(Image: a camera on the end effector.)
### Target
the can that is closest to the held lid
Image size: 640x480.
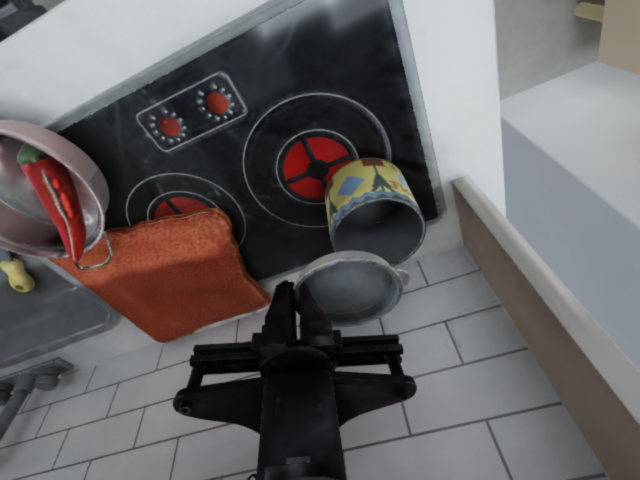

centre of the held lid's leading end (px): (345, 284)
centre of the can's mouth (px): (378, 237)
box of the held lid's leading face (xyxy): [296, 250, 393, 311]
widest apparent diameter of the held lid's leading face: 98 px
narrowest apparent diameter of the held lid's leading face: 60 px
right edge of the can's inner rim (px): (423, 227)
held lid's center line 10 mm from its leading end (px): (347, 297)
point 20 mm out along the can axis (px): (384, 258)
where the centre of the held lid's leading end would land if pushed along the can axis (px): (339, 247)

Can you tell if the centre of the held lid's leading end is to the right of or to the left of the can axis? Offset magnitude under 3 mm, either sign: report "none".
left

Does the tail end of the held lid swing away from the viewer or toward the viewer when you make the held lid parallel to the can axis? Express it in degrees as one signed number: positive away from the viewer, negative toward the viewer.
-3

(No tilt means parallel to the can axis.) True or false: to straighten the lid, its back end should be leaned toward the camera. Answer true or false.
true
